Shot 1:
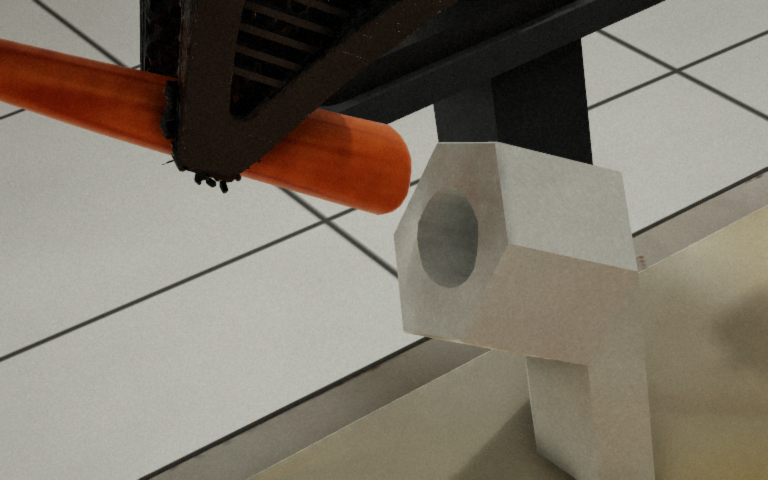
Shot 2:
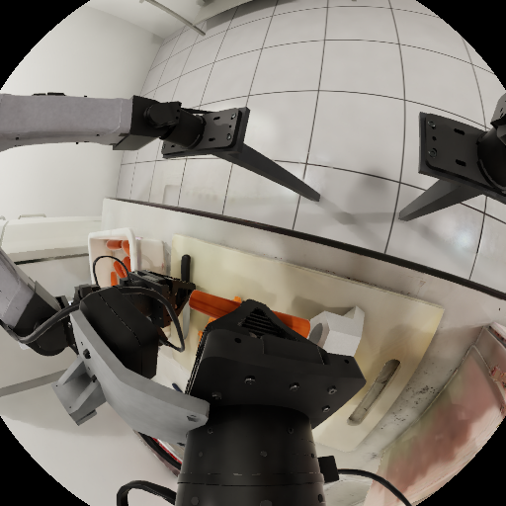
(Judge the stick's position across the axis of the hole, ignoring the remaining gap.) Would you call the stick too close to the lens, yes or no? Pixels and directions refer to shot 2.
Yes
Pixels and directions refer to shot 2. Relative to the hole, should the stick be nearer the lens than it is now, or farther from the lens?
Farther
